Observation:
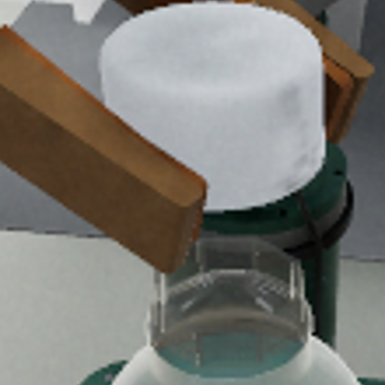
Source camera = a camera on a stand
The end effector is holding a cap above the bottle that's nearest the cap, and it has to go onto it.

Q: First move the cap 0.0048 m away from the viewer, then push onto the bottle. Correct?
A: No. That move goes the wrong way. Shift the cap 0.0048 m toward the viewer. Then slide it straight on.

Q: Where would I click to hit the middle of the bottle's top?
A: (227, 281)

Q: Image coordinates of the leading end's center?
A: (219, 151)

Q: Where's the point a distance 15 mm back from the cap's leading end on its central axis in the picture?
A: (212, 52)

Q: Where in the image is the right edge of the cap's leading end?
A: (324, 147)

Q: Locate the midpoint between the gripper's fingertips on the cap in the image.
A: (273, 162)

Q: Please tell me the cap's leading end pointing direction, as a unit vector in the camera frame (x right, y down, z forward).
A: [-0.04, 0.71, 0.70]

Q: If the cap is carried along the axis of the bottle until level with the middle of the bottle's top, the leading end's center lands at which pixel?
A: (226, 261)

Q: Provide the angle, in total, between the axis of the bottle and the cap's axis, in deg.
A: 0.6°
